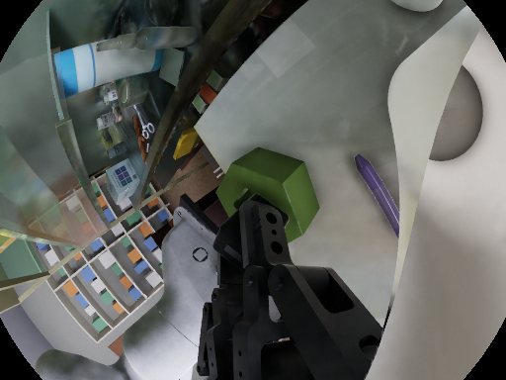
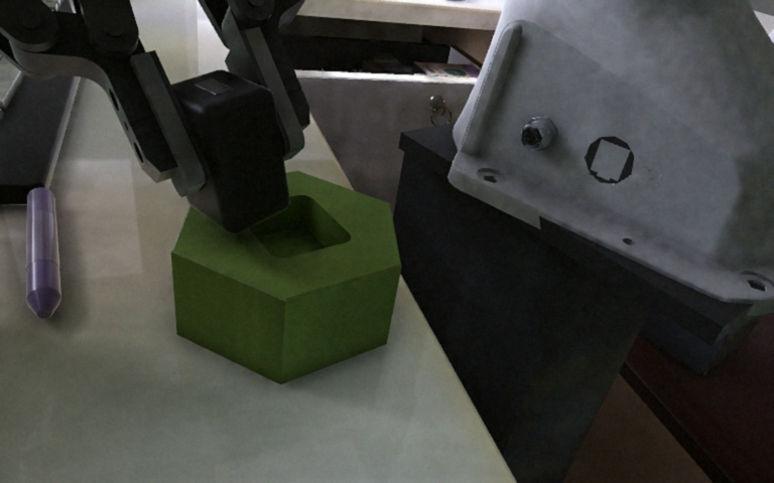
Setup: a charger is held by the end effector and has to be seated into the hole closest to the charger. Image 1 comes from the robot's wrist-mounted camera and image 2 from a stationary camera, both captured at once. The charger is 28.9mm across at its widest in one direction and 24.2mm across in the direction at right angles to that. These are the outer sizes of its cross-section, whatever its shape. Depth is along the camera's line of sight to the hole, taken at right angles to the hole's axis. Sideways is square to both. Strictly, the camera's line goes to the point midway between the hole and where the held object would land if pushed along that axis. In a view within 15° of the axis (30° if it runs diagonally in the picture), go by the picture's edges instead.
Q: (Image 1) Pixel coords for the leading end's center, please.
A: (266, 214)
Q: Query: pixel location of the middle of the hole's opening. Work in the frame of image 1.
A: (254, 212)
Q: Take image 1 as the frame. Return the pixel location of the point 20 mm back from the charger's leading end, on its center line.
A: (253, 231)
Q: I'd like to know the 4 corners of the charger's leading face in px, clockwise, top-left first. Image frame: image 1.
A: (257, 191), (291, 215), (275, 235), (245, 213)
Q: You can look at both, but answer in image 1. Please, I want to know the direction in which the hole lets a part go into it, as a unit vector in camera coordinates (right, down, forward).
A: [0.58, -0.49, 0.65]
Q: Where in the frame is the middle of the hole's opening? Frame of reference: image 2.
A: (293, 223)
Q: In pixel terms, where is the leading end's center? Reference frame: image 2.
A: (240, 208)
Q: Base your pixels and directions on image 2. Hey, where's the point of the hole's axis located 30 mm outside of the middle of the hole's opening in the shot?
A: (298, 143)
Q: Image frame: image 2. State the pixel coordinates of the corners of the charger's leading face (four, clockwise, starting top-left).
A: (188, 206), (245, 180), (292, 209), (233, 239)
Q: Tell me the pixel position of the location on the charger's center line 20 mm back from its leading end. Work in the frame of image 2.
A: (228, 154)
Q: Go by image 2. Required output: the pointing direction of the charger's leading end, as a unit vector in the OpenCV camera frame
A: [0.03, 0.80, 0.60]
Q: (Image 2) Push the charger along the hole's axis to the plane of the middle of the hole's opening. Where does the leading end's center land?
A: (240, 222)
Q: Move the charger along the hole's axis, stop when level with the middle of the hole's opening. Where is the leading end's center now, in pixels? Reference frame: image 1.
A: (271, 209)
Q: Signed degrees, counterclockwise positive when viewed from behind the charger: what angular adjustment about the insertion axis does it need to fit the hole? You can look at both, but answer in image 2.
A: -10
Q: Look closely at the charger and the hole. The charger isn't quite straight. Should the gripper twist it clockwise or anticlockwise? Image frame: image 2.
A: clockwise
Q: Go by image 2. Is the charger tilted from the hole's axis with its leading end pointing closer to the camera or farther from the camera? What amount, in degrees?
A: 2° farther
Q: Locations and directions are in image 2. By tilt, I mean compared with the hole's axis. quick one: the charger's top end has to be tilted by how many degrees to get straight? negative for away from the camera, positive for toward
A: -2°
